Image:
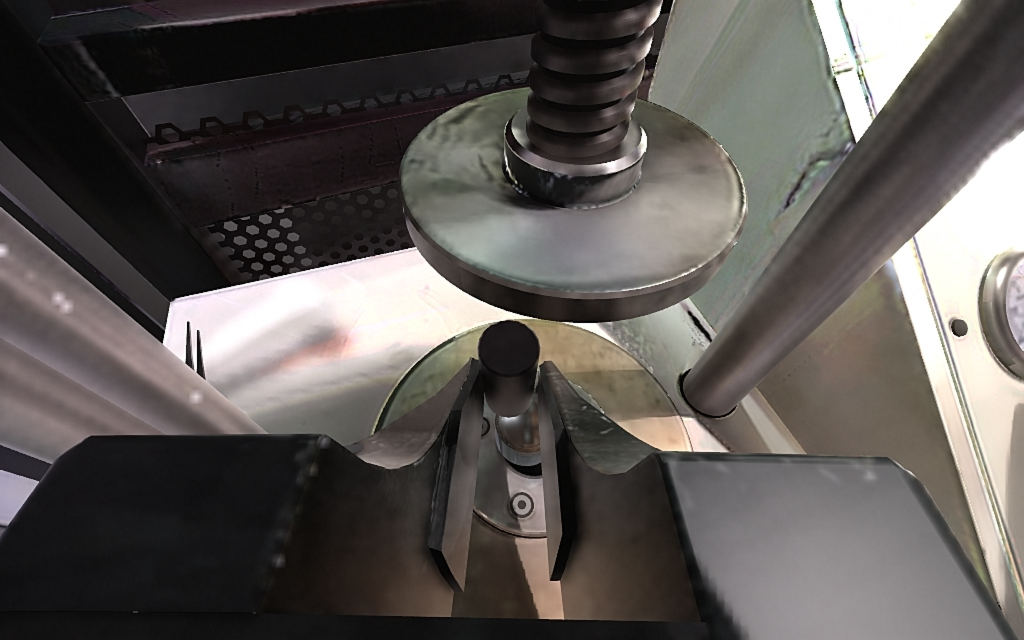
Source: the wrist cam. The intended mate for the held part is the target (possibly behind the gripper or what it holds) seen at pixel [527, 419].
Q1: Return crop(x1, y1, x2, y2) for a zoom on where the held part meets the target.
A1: crop(390, 250, 660, 520)
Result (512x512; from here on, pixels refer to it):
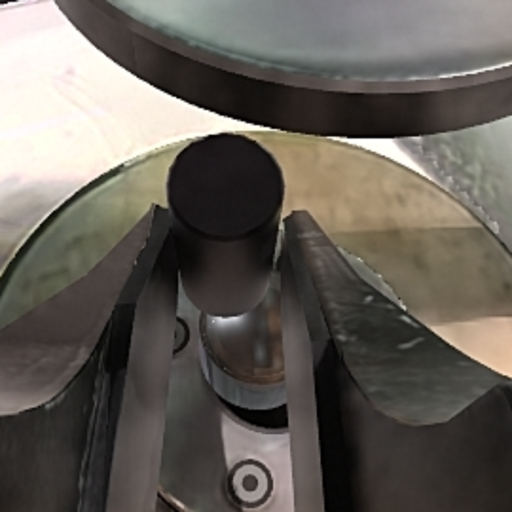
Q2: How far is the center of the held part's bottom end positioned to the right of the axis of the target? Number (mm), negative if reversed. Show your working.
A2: Bottom at x=225, y=274, target at x=260, y=320
Gap along the axis ≈ 4.3 mm
Pushed straight on, it lands at x=225, y=283
Its miss has a component of 37.4 px to the left
Scale that way ≈ 4.99 px/mm
Offset = 37.4 / 4.99 = 7.5 mm
=> -7.5
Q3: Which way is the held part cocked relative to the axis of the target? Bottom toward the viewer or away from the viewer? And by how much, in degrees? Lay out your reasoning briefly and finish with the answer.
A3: Bottom at x=225, y=274
30 mm back along its center line: x=225, y=219
If it were straight, that would be at x=227, y=193
The difference has a component of 24.8 px toward the viewer
At about 5.16 px/mm, that's 24.8 / 5.16 = 4.8 mm
Its rear end leans asin(4.8 / 30) = 9° that way, so its bottom points away from the viewer
=> 9° away
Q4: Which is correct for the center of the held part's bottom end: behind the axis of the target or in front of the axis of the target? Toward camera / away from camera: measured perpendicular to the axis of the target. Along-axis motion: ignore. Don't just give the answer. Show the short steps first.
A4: Bottom at x=225, y=274, target at x=260, y=320
Gap along the axis ≈ 4.3 mm
Pushed straight on, it lands at x=225, y=283
Its miss has a component of 34.4 px away from the viewer
Scale that way ≈ 4.65 px/mm
Offset = 34.4 / 4.65 = 7.4 mm
=> behind
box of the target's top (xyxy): [200, 265, 321, 380]
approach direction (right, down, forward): [-0.02, 0.59, 0.80]
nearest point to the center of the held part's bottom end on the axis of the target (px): x=261, y=311
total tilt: 9°
